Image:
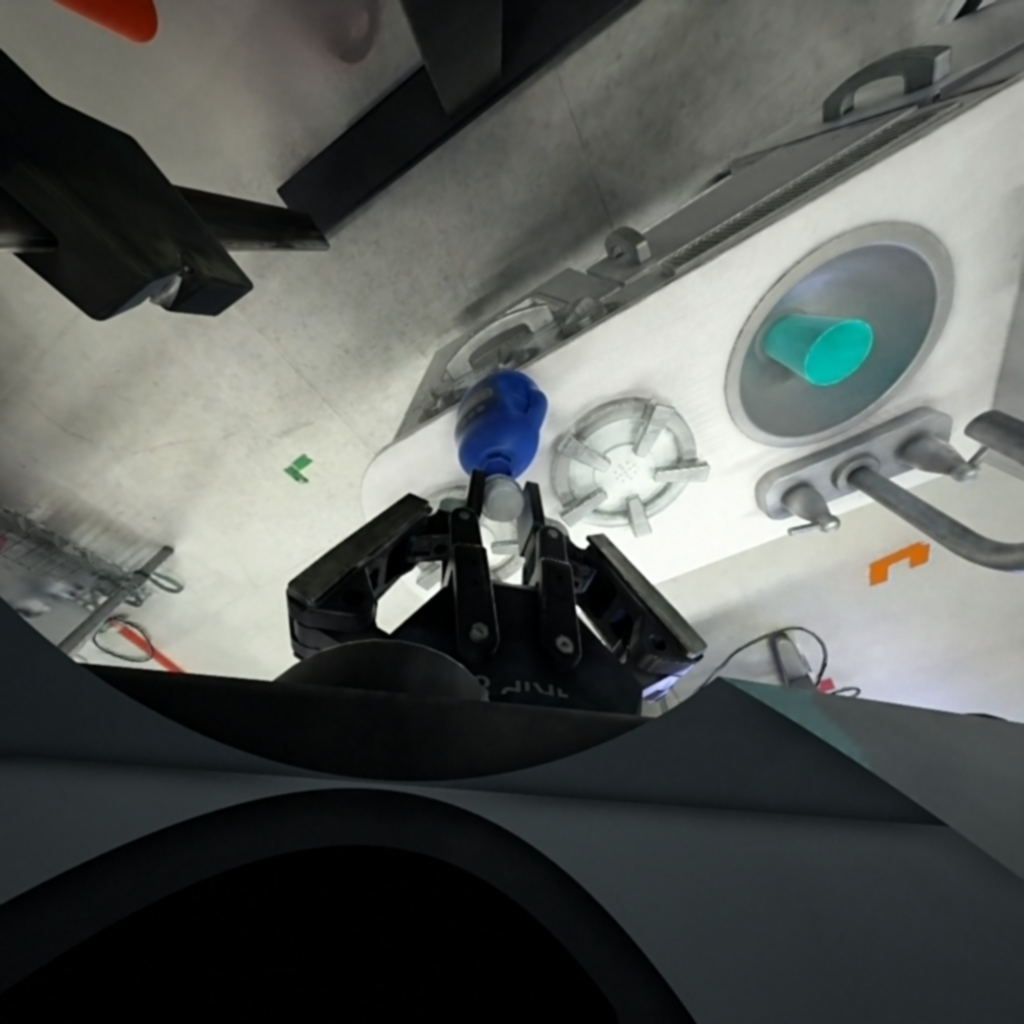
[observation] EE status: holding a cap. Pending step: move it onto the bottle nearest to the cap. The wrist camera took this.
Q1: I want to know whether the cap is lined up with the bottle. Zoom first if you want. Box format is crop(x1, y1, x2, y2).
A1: crop(390, 440, 540, 590)
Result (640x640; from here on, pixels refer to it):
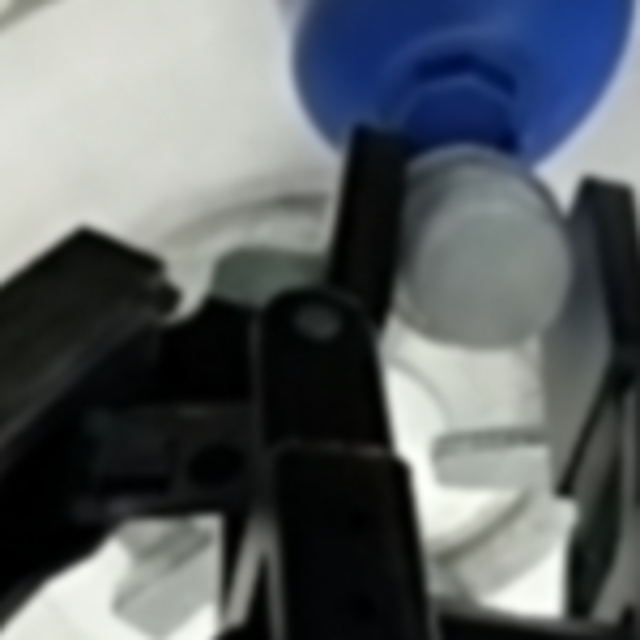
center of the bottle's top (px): (458, 136)
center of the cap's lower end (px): (464, 242)
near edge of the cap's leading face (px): (455, 145)
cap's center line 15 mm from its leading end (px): (480, 259)
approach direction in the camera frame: [-0.04, -0.59, 0.81]
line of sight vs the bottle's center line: 30 degrees
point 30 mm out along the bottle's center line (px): (461, 257)
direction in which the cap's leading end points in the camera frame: [-0.16, -0.17, 0.97]
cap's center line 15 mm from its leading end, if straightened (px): (466, 313)
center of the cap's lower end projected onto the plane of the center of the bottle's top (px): (460, 136)
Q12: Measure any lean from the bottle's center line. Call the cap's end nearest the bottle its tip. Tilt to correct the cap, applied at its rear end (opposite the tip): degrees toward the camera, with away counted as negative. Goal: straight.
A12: -26°
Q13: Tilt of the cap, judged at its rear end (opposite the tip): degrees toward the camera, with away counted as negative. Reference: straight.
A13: 26°
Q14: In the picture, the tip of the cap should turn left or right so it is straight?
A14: right
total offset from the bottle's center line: 0.4 mm
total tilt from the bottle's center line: 27 degrees
